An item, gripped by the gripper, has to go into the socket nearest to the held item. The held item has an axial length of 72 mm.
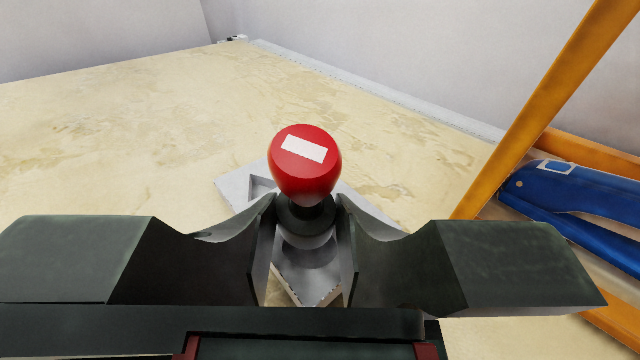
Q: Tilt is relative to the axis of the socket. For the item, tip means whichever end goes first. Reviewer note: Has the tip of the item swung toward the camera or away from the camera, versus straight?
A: The tip has swung 11.3° away from the camera.
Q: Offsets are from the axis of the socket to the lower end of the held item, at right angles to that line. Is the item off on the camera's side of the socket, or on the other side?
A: the other side
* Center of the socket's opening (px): (309, 239)
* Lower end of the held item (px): (305, 221)
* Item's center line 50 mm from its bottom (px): (302, 179)
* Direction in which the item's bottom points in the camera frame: [-0.02, 0.57, 0.82]
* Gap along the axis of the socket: 6.8 mm
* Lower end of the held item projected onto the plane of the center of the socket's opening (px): (305, 227)
